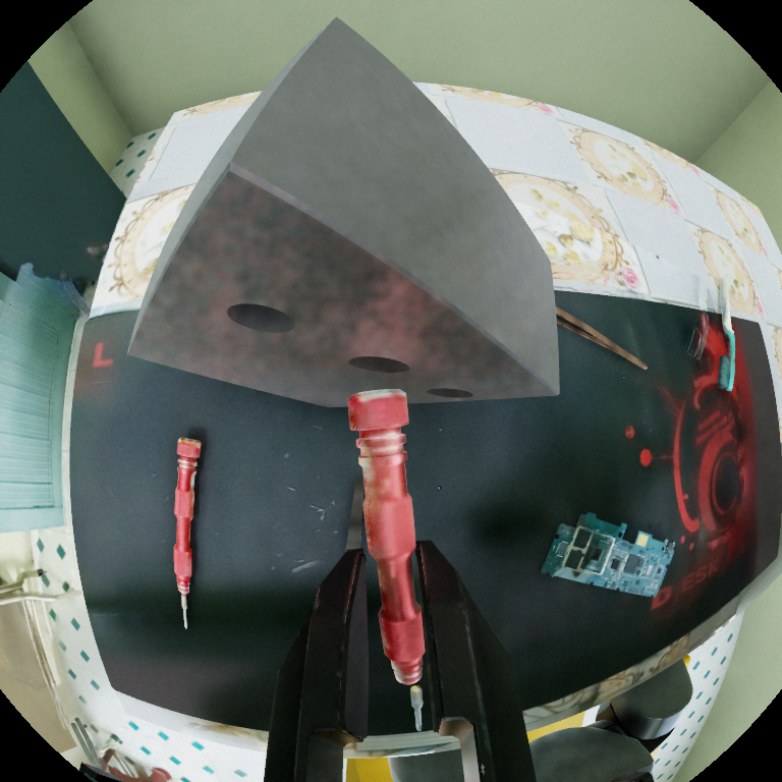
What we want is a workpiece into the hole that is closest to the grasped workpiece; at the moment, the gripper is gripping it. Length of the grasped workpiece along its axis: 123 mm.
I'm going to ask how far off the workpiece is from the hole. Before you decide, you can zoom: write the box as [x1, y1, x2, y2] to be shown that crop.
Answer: [260, 290, 540, 570]
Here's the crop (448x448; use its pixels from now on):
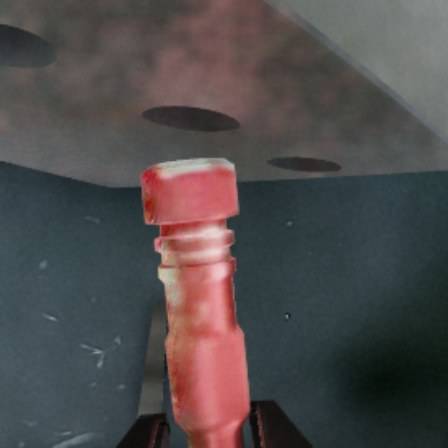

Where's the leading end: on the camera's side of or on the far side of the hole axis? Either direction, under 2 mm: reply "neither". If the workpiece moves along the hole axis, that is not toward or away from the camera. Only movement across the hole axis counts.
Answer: neither

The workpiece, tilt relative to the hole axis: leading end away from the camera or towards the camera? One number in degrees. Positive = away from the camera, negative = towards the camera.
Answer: -6

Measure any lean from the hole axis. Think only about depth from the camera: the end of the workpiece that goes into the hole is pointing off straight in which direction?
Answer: Toward the camera

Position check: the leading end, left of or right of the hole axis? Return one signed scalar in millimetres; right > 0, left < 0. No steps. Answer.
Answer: 0.1

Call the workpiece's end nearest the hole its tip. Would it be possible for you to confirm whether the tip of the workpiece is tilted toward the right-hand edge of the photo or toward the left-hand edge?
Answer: It is tilted toward the left-hand edge.
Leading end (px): (187, 162)
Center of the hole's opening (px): (191, 119)
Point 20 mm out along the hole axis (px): (178, 237)
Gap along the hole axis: 7.5 mm
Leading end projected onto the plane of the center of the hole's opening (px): (192, 119)
